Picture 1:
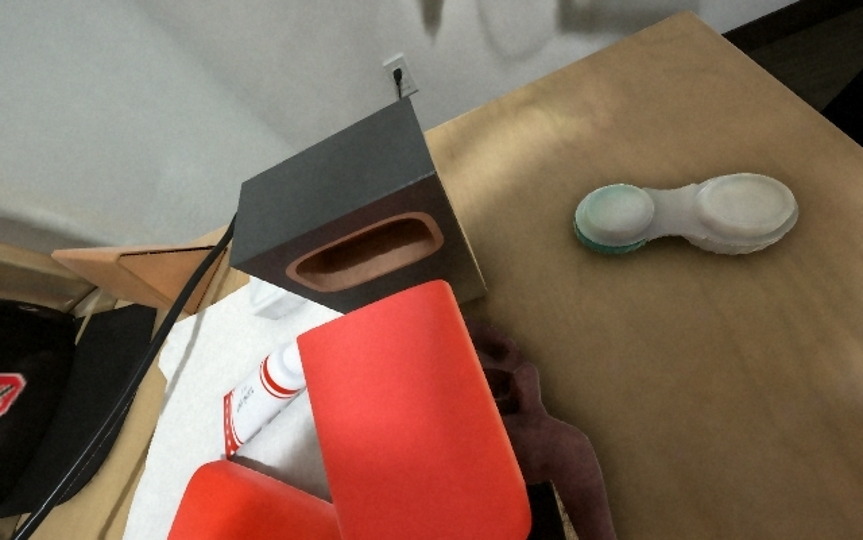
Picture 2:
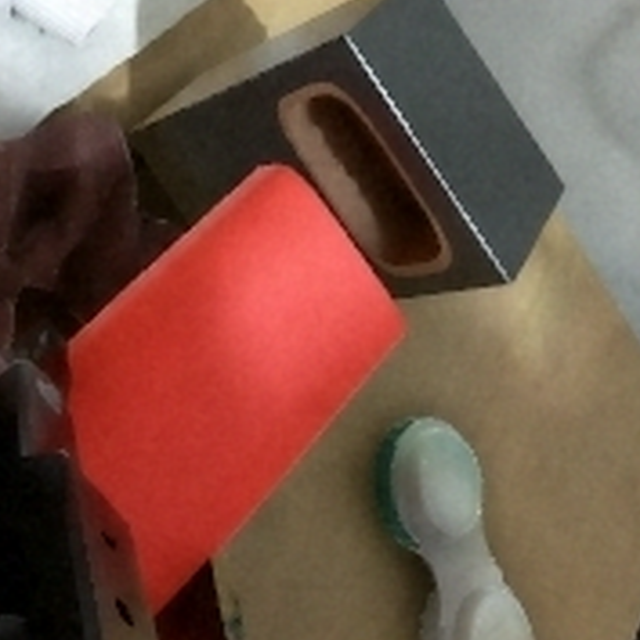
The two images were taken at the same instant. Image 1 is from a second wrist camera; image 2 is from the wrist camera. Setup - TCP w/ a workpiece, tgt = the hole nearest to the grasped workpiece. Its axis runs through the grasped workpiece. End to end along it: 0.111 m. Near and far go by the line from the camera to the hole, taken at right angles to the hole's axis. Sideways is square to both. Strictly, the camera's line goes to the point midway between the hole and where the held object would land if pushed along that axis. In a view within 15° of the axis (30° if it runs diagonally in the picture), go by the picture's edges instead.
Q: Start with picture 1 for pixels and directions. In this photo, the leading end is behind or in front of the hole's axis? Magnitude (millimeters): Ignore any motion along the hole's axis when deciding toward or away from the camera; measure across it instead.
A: 4.4 mm in front

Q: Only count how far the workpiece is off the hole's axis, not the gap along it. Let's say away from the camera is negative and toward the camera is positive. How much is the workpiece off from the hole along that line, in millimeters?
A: +4.4 mm
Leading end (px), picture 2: (330, 248)
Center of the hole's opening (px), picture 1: (367, 257)
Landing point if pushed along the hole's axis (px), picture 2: (379, 187)

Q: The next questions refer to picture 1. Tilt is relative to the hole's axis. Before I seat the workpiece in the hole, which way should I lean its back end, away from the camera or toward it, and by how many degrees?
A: Toward the camera, by 13.3 degrees.

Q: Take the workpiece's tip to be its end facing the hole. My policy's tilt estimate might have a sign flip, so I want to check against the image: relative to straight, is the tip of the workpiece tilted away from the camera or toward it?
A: The tip is tilted toward the camera.
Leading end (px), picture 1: (375, 310)
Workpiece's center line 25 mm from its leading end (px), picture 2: (239, 343)
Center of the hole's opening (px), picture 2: (361, 182)
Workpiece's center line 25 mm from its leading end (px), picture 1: (405, 409)
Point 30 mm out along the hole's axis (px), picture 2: (283, 276)
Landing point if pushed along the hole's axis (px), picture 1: (366, 249)

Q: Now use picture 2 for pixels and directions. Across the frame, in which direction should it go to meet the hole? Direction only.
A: left

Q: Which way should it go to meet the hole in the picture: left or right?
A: Left

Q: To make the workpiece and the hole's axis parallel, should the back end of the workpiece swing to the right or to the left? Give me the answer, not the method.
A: Right

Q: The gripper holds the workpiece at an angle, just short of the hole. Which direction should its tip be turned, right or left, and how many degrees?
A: Left, 4.6 degrees
